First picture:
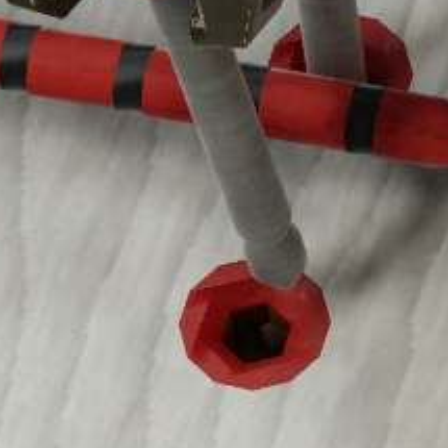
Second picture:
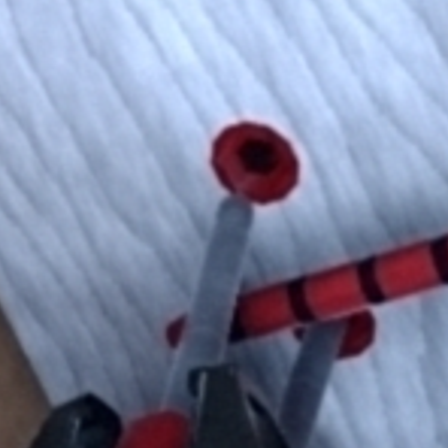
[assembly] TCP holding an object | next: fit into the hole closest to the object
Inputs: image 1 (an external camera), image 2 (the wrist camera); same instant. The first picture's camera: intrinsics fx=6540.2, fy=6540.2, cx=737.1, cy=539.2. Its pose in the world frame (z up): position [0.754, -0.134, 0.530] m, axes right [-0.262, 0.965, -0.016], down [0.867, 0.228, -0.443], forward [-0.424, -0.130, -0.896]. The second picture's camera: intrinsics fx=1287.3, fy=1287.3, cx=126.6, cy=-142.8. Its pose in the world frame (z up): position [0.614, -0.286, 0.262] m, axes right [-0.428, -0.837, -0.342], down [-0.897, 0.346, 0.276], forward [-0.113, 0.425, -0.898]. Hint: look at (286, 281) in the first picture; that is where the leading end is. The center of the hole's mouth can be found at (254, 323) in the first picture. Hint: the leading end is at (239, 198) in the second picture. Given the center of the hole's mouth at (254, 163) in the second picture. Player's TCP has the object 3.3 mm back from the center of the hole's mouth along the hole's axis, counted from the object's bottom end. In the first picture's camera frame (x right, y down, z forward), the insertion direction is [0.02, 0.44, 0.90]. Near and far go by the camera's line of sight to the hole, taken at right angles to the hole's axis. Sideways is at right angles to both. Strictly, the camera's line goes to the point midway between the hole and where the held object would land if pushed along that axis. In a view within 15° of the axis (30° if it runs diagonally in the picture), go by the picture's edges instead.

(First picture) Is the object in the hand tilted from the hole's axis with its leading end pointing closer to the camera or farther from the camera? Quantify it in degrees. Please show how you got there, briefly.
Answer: Leading end at (286, 281)
30 mm back along its center line: (192, 28)
If it were straight, that would be at (249, 54)
The difference has a component of 36.9 px farther from the camera
At about 13.58 px/mm, that's 36.9 / 13.58 = 2.7 mm
Its rear end leans asin(2.7 / 30) = 5° that way, so its leading end points closer to the camera
Final answer: Closer, 5°
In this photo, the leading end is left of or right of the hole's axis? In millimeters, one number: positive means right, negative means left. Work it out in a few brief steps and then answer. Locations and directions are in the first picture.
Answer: Leading end at (286, 281), hole at (254, 323)
Gap along the axis ≈ 3.3 mm
Pushed straight in, it lands at (289, 304)
Its miss has a component of 38.1 px right
Scale that way ≈ 14.81 px/mm
Offset = 38.1 / 14.81 = 2.6 mm
Final answer: +2.6
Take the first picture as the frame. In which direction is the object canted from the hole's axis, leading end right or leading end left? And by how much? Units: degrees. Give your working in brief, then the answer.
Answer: Leading end at (286, 281)
30 mm back along its center line: (192, 28)
If it were straight, that would be at (249, 54)
The difference has a component of 51.3 px left
At about 15.84 px/mm, that's 51.3 / 15.84 = 3.2 mm
Its rear end leans asin(3.2 / 30) = 6° that way, so its leading end points right
Final answer: Right, 6°
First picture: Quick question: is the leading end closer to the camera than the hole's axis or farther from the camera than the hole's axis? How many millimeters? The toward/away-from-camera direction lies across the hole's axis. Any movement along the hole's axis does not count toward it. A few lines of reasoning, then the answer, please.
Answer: The first picture: leading end at (286, 281), hole at (254, 323)
The second picture: leading end at (239, 198), hole at (254, 163)
Let g be the gap along the axis, d the offset away from the first picture's camera, and s the offset to the right in the first picture
s ≈ 2.6 mm
In the first picture it looks 2.4 mm out along the axis: 0.48 g + 0.88 d - 0.01 s = 2.4
In the second picture it looks 0.2 mm across the axis (right is positive): 0.96 d - 0.27 s = 0.2
Solving: g = 3.3 mm, d = 0.9 mm
Final answer: Farther, 0.9 mm
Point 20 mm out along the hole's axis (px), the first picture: (229, 177)
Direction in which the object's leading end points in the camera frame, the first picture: [0.14, 0.50, 0.85]
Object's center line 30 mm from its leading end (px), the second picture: (194, 376)
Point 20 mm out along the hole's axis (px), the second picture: (201, 266)
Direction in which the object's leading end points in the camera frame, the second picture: [0.21, -0.26, 0.94]
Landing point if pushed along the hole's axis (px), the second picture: (247, 183)
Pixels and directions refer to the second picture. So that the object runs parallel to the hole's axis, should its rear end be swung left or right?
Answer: Left
